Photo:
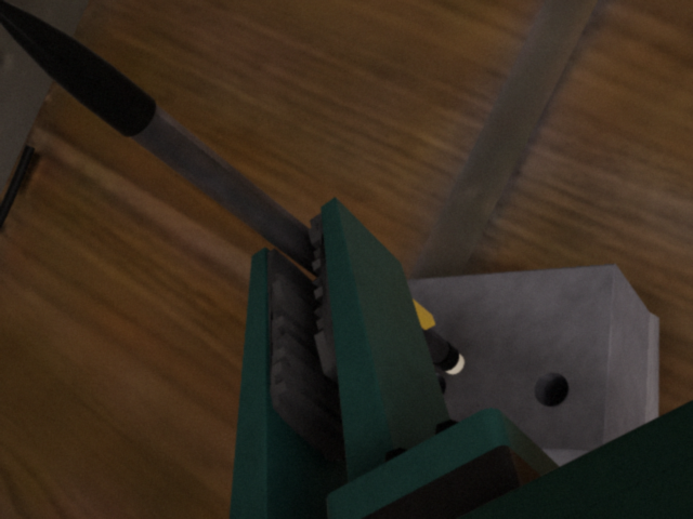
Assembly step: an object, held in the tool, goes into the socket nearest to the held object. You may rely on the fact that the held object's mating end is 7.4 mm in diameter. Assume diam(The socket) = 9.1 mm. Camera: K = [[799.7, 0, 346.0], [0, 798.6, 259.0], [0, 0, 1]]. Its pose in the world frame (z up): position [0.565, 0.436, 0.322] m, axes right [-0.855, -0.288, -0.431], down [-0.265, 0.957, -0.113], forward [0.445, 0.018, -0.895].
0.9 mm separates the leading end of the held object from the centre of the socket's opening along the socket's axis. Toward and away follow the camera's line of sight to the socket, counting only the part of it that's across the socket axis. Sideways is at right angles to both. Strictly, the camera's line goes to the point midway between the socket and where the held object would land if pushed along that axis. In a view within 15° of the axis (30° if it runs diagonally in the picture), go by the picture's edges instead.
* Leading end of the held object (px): [455, 364]
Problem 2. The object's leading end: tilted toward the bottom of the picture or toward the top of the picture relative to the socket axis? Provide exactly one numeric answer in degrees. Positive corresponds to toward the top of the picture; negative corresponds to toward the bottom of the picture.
-1
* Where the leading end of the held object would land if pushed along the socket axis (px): [456, 365]
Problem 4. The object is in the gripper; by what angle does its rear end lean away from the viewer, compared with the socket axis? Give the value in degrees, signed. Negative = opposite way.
1
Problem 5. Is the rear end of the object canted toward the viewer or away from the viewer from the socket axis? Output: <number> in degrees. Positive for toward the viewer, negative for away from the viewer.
-1
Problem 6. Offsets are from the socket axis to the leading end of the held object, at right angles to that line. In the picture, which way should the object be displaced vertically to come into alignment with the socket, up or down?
Down
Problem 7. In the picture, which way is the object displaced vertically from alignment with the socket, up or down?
Up
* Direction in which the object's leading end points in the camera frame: [0.55, 0.45, 0.71]
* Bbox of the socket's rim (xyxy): [417, 372, 445, 403]
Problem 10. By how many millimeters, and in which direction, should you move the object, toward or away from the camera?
2.7 mm away from the camera
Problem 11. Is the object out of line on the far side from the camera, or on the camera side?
On the camera side, 2.7 mm.
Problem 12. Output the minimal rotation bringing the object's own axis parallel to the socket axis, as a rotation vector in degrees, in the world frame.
[-1, -1, 0]
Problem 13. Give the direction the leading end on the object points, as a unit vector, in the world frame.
[-0.27, 0.28, -0.92]
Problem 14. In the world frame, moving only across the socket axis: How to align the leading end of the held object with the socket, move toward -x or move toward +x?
+x
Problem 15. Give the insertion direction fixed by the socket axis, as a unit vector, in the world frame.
[-0.26, 0.27, -0.93]
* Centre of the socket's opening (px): [431, 387]
